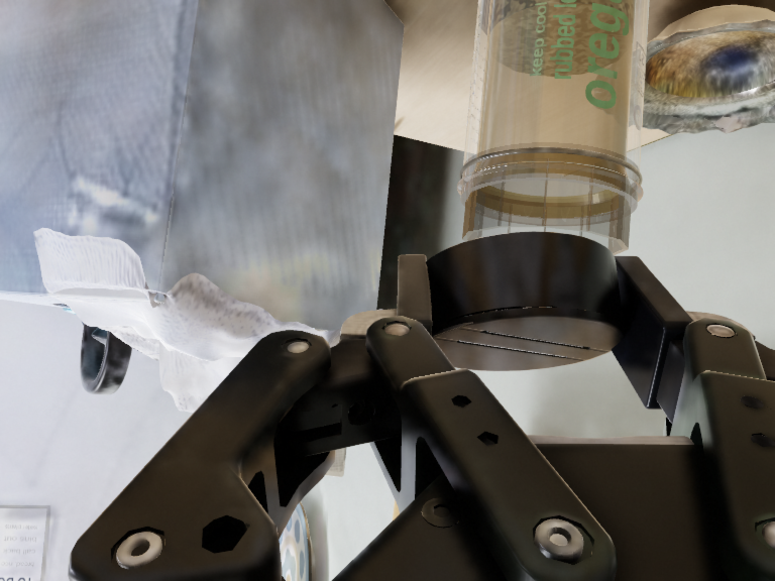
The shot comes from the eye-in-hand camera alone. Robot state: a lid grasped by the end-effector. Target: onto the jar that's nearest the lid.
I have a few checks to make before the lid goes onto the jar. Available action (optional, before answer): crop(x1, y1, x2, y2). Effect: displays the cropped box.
crop(290, 70, 670, 450)
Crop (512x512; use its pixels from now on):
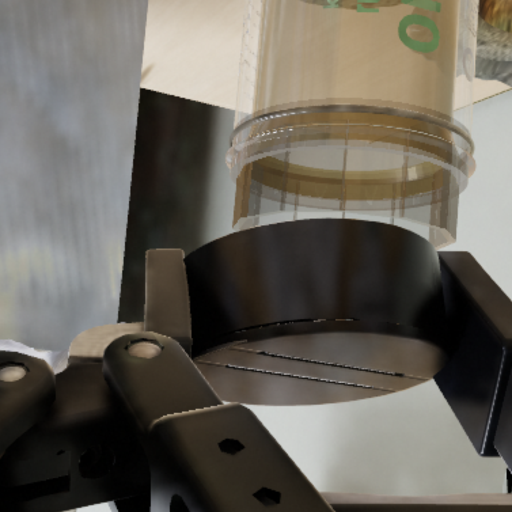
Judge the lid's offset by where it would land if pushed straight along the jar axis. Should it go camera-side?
No.
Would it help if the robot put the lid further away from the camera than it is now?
Yes
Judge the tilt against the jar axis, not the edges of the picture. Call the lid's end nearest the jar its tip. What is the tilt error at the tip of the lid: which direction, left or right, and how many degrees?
Left, 9°
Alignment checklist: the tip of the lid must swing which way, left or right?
right
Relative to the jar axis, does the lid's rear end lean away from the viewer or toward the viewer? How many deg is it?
toward, 13°
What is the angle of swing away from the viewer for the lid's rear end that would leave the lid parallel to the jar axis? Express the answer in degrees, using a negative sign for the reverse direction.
13
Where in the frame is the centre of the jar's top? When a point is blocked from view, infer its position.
(340, 235)
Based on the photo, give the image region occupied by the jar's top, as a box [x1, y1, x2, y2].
[233, 210, 455, 256]
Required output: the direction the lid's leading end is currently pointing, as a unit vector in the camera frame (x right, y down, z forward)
[-0.01, -0.93, 0.36]
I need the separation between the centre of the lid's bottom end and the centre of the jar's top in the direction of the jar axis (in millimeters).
10.1 mm
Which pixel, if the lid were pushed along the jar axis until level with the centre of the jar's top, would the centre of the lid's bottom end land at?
(305, 223)
